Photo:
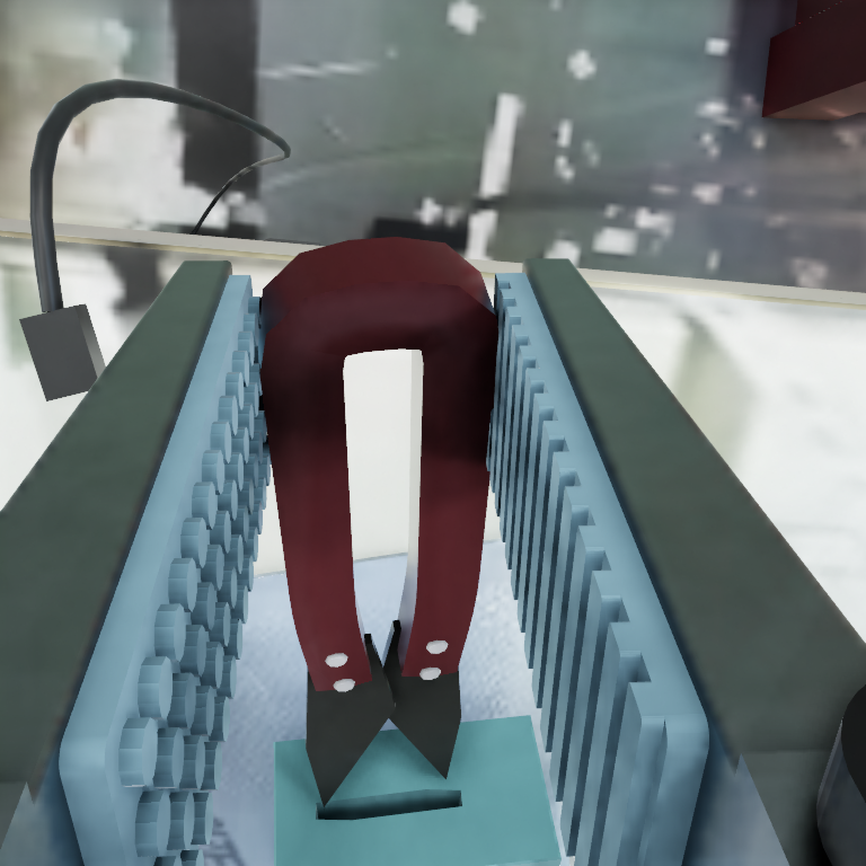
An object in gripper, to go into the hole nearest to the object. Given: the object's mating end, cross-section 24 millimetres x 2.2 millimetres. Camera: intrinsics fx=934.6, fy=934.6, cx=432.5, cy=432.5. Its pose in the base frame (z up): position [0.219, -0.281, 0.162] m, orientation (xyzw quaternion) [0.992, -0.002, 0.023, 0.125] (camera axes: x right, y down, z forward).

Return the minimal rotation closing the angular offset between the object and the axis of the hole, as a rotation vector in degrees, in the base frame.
[0, 0, 0]
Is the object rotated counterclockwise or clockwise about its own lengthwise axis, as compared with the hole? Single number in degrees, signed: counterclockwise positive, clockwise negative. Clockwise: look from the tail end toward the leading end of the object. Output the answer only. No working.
+7
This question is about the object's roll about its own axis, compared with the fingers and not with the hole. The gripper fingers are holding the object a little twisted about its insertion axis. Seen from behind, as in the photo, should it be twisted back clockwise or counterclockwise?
Clockwise
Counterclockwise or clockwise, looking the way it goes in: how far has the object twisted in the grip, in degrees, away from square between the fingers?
counterclockwise, 11 degrees
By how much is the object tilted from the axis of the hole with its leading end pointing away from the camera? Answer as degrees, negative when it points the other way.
0
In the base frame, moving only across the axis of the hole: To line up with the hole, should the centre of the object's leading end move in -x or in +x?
+x
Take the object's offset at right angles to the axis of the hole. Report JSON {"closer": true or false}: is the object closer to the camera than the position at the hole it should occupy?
{"closer": false}
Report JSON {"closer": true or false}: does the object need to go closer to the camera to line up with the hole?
{"closer": true}
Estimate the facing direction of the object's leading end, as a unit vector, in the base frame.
[0.00, -0.86, -0.50]
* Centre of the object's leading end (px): [385, 789]
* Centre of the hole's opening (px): [389, 804]
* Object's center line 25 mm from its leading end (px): [384, 719]
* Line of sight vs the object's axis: 25 degrees
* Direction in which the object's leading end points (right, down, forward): [-0.03, 0.71, 0.70]
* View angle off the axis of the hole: 23 degrees
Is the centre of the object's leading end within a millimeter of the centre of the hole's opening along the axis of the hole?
Yes
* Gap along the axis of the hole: 0.2 mm
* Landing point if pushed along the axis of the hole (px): [385, 789]
